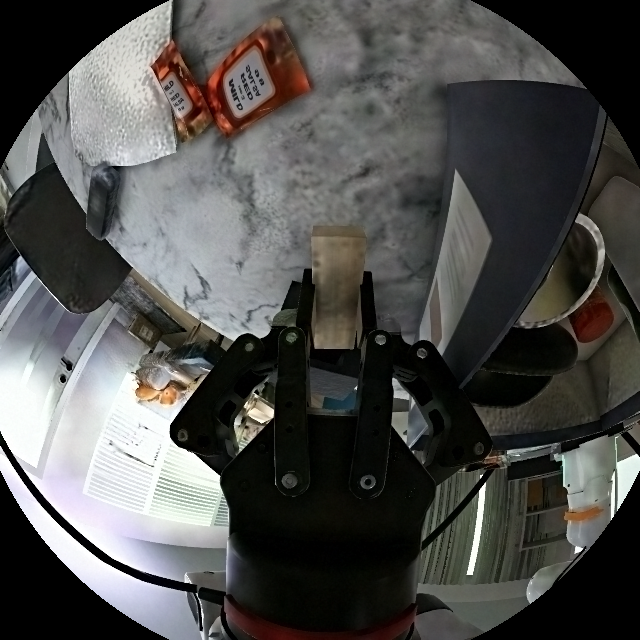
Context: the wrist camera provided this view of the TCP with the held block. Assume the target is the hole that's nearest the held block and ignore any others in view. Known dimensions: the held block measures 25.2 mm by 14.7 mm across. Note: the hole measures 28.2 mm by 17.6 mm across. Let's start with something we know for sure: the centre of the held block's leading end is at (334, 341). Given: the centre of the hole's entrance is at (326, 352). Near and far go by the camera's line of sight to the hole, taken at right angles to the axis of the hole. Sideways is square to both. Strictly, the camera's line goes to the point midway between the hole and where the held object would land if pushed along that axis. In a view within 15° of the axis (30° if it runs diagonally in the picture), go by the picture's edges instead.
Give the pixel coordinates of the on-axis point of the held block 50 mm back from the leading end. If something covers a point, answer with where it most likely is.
(337, 275)

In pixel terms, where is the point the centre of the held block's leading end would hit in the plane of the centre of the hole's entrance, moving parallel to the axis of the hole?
(325, 359)

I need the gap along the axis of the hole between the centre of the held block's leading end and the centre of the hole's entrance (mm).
27.7 mm

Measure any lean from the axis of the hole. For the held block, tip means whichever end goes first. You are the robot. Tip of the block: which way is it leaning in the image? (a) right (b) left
a

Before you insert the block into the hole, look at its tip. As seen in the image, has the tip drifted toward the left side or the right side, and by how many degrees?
The right side, 15 degrees

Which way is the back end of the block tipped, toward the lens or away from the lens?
Away from the lens

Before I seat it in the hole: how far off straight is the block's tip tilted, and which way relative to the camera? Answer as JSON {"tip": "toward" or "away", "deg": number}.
{"tip": "toward", "deg": 8}

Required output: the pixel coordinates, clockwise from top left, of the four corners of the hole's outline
(311, 337), (345, 347), (342, 366), (306, 357)

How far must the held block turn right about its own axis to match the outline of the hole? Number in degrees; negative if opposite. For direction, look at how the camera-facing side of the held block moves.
-9

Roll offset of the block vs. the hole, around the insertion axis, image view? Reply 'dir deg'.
ccw 9

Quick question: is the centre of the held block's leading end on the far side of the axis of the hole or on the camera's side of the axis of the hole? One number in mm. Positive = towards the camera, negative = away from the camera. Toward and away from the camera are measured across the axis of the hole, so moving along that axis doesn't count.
6.1
